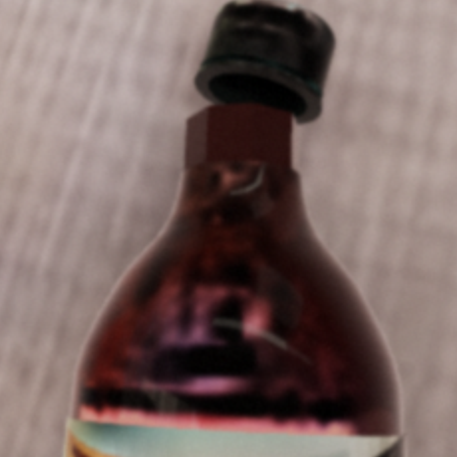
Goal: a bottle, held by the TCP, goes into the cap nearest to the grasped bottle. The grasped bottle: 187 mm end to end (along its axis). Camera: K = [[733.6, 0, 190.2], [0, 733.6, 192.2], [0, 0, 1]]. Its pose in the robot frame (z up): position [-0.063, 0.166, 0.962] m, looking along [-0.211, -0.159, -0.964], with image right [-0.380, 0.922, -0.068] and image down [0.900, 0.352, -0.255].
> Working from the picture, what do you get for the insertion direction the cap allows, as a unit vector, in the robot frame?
[-0.99, -0.12, -0.01]
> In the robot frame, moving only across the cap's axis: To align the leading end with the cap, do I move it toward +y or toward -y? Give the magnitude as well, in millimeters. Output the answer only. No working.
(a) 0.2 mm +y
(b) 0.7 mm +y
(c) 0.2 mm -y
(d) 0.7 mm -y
b
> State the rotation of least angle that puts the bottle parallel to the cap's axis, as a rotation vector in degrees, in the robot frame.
[0, 0, -13]
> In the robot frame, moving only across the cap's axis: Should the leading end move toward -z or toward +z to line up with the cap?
-z
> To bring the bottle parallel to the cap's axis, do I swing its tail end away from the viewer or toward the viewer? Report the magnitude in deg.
2 deg away
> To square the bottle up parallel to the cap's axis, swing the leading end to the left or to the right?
Right
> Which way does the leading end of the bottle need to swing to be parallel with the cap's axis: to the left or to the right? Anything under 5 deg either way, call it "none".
Right
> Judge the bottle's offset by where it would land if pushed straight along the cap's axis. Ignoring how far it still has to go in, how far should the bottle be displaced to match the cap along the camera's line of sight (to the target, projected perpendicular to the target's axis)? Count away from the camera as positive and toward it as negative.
+8.6 mm
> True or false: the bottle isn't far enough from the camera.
True
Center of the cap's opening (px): (257, 97)
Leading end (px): (243, 123)
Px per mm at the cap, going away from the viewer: 1.7
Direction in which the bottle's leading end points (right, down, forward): [0.05, -0.96, 0.27]
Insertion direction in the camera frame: [0.27, -0.93, 0.24]
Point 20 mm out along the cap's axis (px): (234, 179)
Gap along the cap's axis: 10.1 mm
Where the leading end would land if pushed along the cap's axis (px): (255, 80)
